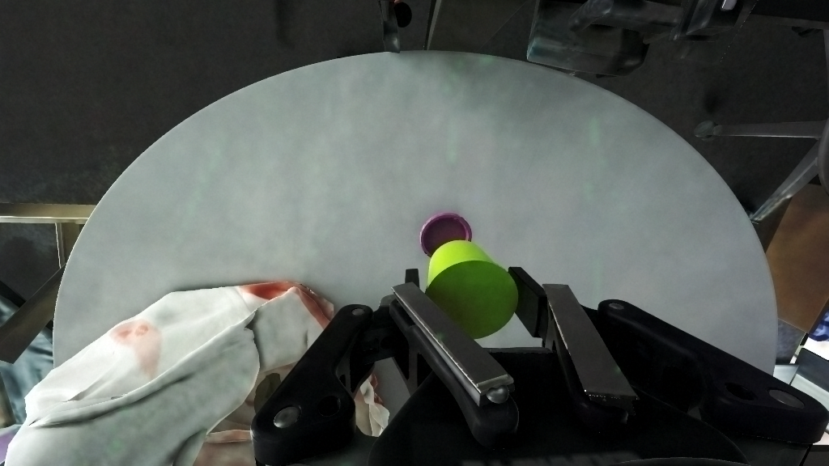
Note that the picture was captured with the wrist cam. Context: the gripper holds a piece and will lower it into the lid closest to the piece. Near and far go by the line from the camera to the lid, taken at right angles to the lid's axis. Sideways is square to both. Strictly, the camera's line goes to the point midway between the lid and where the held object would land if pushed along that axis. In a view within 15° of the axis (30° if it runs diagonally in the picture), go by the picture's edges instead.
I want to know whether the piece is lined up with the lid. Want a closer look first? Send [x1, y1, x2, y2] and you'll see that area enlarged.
[370, 160, 570, 360]
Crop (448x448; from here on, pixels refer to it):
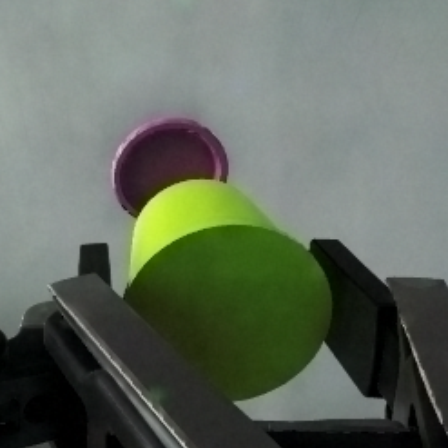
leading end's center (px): (197, 235)
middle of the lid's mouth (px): (169, 174)
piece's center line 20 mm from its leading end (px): (211, 264)
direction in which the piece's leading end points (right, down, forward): [-0.04, -0.28, 0.96]
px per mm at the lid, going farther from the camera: 2.2
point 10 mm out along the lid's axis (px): (172, 181)
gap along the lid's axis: 91 mm
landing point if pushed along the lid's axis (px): (162, 149)

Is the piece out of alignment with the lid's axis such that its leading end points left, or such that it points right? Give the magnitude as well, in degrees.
1° left

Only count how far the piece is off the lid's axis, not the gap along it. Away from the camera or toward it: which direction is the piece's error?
Toward the camera.
